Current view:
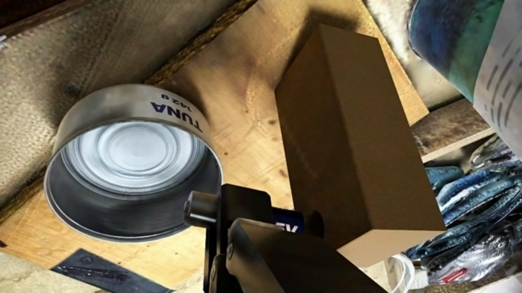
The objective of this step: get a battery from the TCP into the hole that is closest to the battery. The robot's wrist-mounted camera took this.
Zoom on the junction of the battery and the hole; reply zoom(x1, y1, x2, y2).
zoom(180, 103, 370, 293)
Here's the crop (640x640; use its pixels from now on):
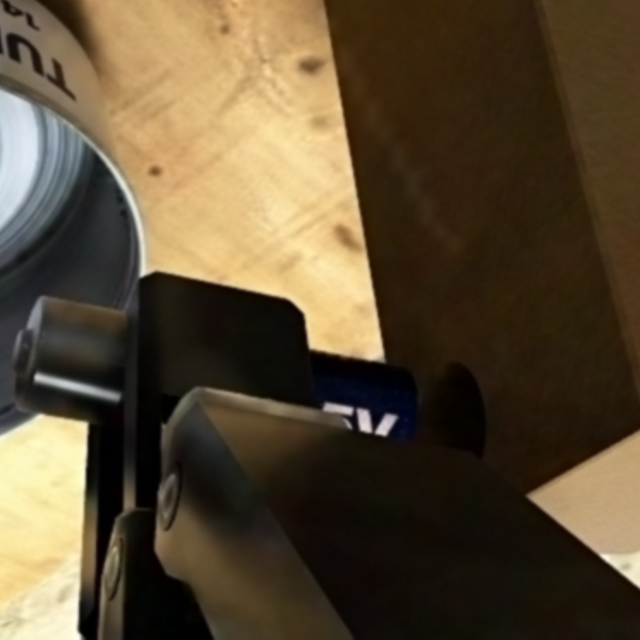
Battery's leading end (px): [397, 420]
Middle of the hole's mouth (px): [451, 425]
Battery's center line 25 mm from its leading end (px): [215, 386]
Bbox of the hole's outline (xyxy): [419, 361, 485, 491]
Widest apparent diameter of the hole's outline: 130 px
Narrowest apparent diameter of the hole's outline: 66 px
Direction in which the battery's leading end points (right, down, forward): [0.94, 0.22, 0.27]
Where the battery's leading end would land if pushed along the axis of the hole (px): [430, 421]
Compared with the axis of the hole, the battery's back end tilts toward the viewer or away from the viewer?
Away
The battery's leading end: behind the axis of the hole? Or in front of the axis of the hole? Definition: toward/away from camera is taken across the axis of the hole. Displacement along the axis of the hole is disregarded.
Behind
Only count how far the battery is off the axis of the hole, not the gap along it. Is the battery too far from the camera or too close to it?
Too far from the camera, by 5 mm.
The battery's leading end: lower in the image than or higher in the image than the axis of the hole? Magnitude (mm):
1 mm higher
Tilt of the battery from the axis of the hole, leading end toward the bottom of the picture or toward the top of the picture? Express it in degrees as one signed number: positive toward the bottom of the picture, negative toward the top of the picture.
8
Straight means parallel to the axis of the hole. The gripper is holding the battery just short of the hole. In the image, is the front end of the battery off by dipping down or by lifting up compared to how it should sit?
down
